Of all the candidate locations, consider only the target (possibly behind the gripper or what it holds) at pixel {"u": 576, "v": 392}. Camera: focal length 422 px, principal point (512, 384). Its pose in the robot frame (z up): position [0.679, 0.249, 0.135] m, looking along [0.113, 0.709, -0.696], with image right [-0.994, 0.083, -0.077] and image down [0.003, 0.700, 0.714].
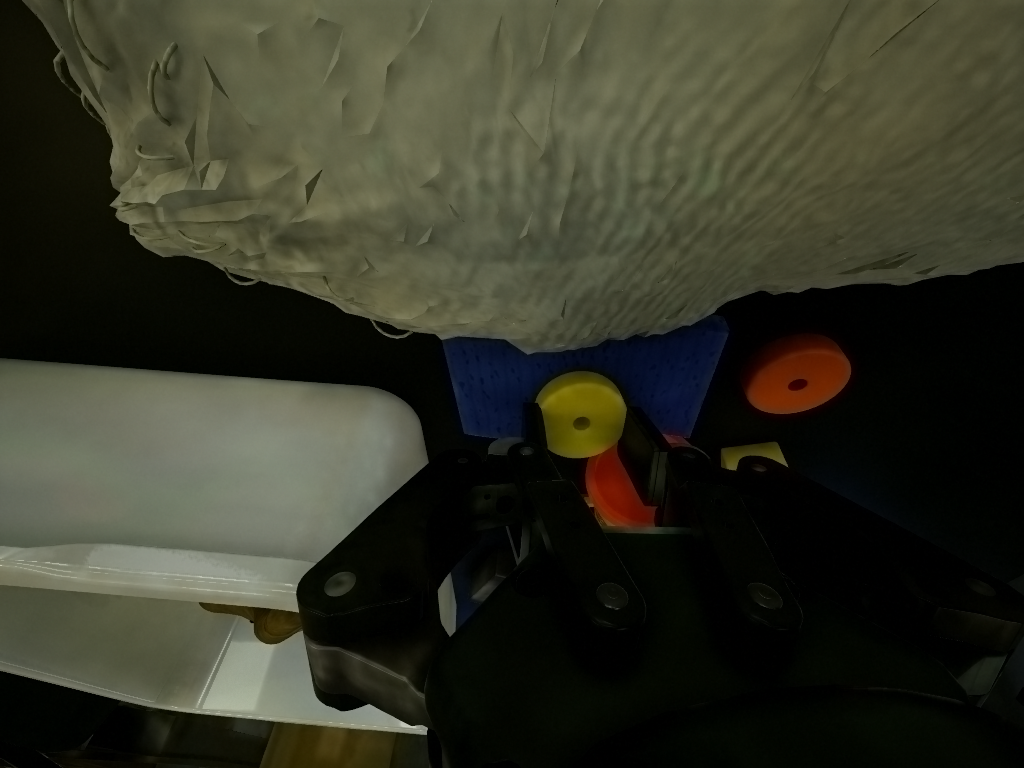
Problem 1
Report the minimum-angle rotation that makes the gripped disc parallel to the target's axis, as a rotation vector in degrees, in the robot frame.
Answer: [-14, 7, 0]
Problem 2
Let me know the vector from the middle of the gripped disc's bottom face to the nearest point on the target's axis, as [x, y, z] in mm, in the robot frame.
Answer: [0.1, -1.6, 0.0]
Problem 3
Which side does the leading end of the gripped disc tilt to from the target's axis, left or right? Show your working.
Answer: Leading end at (577, 408)
10 mm back along its center line: (581, 422)
If it were straight, that would be at (578, 427)
The difference has a component of 3.4 px right
At about 2.59 px/mm, that's 3.4 / 2.59 = 1.3 mm
Its back end leans asin(1.3 / 10) = 7° that way, so its leading end points left
So: left
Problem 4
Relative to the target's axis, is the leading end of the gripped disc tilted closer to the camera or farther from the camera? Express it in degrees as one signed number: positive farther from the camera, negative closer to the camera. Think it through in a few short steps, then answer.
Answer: If it were straight, the gripped disc would be seen about 49° from end-on
It's seen about 36° from end-on
Its back end leans 49 - 36 = 13° closer to the camera, so its leading end points farther from the camera
So: +13
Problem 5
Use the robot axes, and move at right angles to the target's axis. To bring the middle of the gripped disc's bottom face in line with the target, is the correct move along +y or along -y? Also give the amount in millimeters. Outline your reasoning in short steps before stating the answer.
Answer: Move right ≈ 0.0 mm, along [-1.00, -0.05, 0.00]
Move farther from the camera ≈ -1.6 mm, along [-0.05, 1.00, 0.00]
y: 0.0 × -0.05 + -1.6 × 1.0 = -1.6 mm
So: 1.6 mm -y
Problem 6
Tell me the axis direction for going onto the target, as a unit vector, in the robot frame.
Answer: [0.00, 0.00, -1.00]
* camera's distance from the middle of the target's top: 17.9 cm
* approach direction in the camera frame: [0.08, -0.71, 0.70]
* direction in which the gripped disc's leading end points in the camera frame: [-0.02, -0.52, 0.86]
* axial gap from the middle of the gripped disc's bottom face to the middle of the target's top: 7.3 mm
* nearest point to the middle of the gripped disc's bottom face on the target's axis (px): (577, 405)
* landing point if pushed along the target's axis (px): (576, 395)
